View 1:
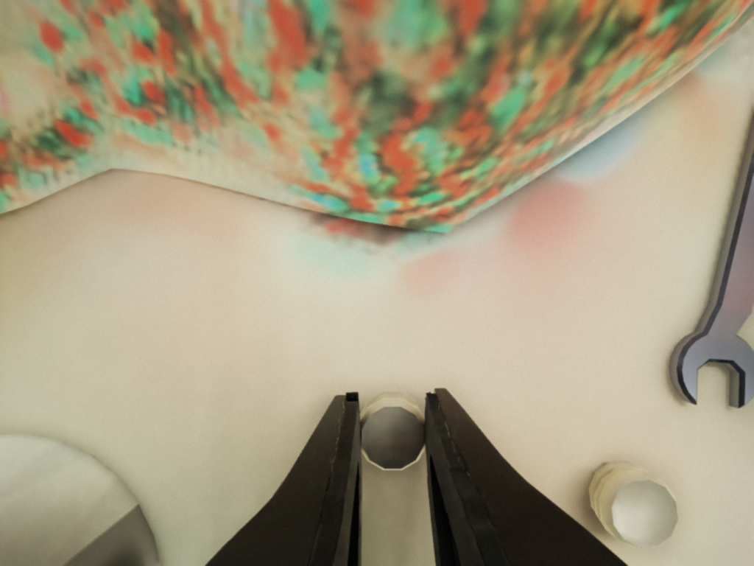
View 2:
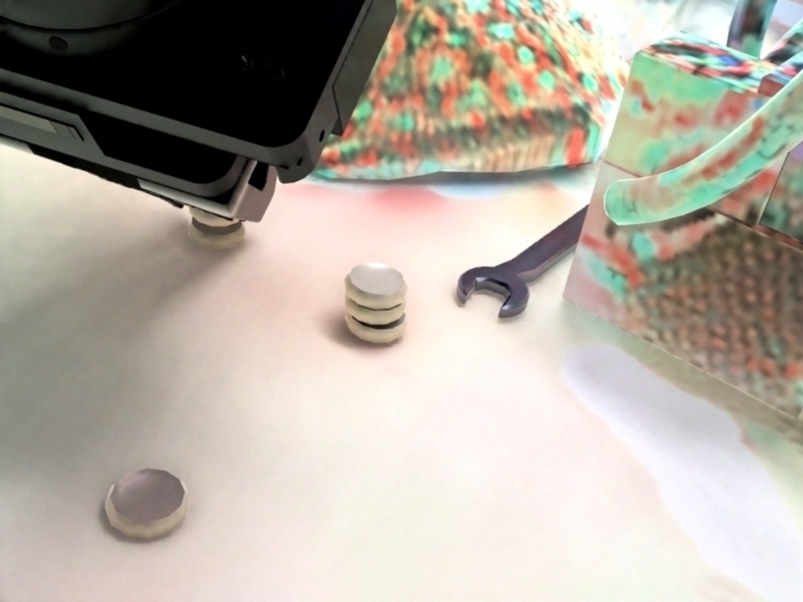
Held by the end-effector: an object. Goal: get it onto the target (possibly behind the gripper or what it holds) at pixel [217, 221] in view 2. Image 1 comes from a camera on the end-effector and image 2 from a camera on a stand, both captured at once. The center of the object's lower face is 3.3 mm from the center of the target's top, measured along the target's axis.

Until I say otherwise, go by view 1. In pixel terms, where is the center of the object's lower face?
(392, 430)

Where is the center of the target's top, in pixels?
(392, 427)

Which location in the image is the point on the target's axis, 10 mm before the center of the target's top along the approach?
(393, 440)

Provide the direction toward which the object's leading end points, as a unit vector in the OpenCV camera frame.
[0.01, 0.00, 1.00]

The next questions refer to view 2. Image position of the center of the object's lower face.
(217, 211)

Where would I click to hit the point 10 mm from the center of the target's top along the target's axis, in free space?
(218, 191)

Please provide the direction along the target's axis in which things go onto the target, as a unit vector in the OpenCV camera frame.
[-0.14, 0.80, 0.58]

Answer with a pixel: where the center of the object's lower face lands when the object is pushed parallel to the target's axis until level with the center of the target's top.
(217, 221)

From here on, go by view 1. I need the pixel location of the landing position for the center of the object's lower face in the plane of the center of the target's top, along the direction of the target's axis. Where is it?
(391, 426)

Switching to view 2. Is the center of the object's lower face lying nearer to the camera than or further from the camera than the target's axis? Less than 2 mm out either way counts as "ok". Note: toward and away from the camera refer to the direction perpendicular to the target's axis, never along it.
ok

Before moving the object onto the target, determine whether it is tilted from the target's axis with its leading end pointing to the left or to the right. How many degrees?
Right, 2 degrees
